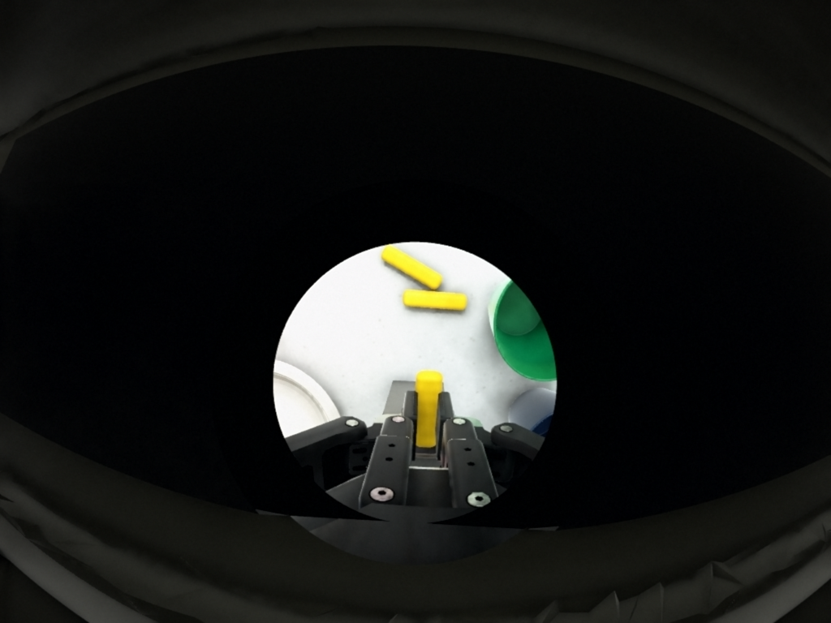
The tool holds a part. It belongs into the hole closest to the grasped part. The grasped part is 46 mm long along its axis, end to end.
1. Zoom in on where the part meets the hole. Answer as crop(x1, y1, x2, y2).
crop(360, 330, 490, 460)
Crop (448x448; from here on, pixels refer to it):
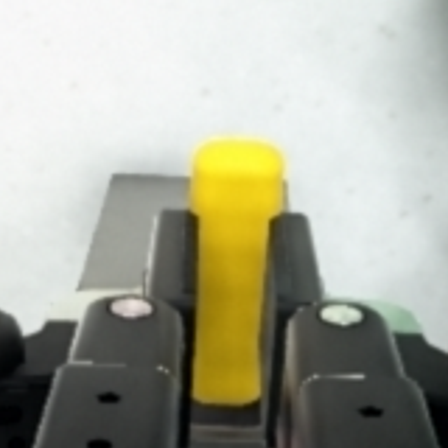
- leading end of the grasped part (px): [222, 395]
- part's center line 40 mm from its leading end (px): [238, 177]
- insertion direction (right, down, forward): [-0.04, 0.99, 0.13]
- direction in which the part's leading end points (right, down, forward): [-0.05, 0.96, 0.27]
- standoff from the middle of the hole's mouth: 3.6 mm
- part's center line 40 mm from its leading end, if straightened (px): [233, 163]
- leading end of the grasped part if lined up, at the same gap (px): [225, 390]
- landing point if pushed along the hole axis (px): [221, 414]

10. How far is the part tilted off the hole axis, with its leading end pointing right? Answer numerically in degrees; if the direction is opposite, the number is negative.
-1

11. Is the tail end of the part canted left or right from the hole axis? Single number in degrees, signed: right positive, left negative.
1

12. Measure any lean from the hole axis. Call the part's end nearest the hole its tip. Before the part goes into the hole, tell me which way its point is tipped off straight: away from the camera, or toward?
Away

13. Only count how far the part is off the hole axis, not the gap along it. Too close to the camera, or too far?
Too close.
